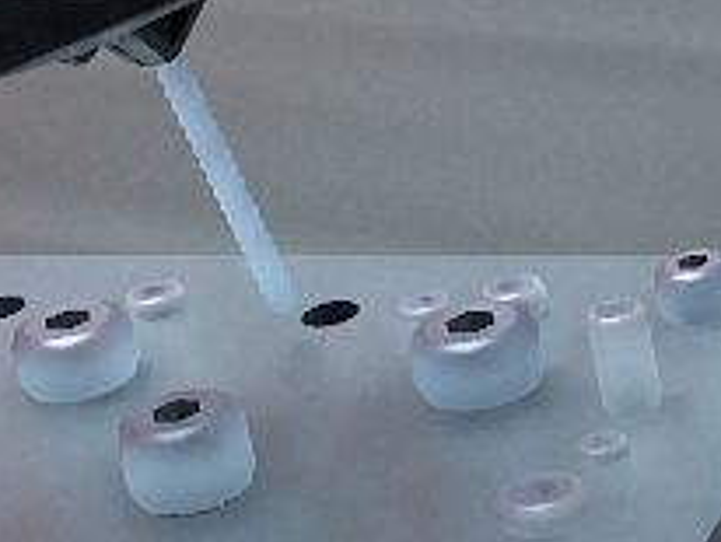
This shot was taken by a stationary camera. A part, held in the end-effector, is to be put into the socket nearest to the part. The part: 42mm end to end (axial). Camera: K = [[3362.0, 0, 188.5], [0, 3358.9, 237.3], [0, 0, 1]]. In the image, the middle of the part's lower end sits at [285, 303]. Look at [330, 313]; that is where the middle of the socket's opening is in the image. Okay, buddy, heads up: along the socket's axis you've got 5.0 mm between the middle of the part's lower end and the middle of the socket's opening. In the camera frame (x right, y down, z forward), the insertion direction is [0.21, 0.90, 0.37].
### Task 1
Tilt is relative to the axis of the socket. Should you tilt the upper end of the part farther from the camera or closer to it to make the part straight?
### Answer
farther

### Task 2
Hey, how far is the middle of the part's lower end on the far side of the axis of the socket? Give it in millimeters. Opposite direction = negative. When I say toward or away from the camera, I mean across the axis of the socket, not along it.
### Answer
-6.4

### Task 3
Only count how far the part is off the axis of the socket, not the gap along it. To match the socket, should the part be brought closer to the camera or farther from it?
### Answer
Farther

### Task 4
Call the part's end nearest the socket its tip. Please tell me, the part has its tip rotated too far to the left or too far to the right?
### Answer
Too far to the right.

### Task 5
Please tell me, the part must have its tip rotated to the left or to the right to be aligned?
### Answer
To the left.
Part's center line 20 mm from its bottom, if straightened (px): [243, 119]
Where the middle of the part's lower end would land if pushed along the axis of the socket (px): [295, 347]
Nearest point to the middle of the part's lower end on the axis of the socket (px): [320, 269]
